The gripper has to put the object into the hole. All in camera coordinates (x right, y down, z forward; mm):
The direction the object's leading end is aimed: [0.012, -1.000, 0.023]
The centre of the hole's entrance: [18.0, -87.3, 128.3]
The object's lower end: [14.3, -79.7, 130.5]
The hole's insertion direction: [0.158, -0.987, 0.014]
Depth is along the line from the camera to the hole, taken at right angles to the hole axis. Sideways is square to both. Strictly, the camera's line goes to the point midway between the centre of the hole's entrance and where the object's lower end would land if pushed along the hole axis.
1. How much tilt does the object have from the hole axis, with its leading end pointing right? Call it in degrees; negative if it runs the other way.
-8

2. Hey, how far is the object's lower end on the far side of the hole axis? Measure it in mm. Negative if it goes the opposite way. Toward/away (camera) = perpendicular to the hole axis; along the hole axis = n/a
+2.3

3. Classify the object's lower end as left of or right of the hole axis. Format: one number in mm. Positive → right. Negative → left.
-2.5
